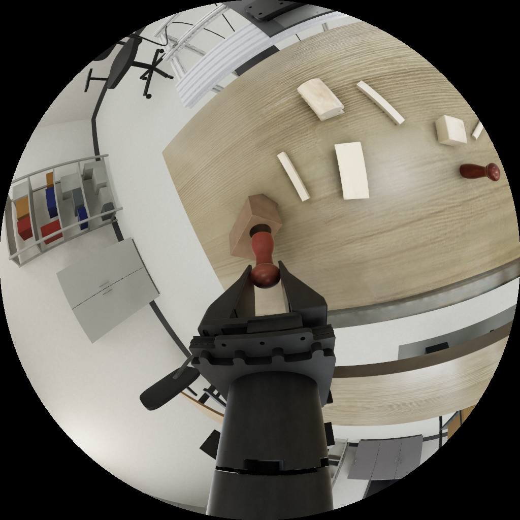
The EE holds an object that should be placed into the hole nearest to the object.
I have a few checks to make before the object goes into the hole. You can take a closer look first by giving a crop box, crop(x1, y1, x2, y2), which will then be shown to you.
crop(220, 190, 330, 300)
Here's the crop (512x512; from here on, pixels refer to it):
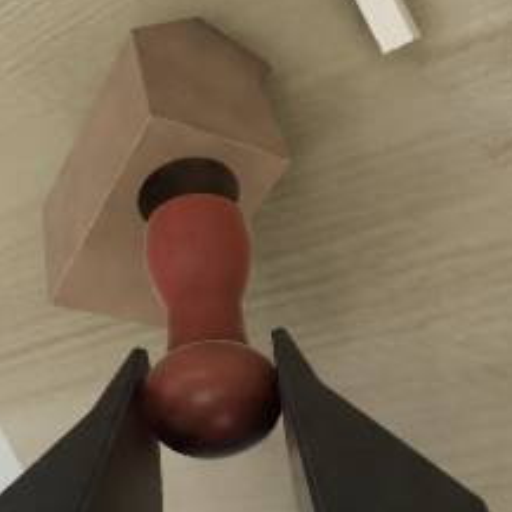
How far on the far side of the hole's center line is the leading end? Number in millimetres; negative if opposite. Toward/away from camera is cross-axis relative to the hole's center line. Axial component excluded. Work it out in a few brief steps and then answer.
Leading end at [196, 230], hole at [188, 197]
Gap along the axis ≈ 15.9 mm
Pushed straight in, it lands at [186, 186]
Its miss has a component of 11.2 px to the near side
Scale that way ≈ 3.06 px/mm
Offset = 11.2 / 3.06 = 3.7 mm
=> -3.7
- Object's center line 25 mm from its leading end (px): [204, 313]
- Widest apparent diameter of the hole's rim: 103 px
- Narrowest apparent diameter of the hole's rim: 76 px
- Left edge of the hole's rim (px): [138, 210]
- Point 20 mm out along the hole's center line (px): [202, 253]
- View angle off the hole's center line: 42°
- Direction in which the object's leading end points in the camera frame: [-0.06, -0.77, 0.63]
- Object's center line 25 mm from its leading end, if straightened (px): [216, 310]
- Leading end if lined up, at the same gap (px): [199, 241]
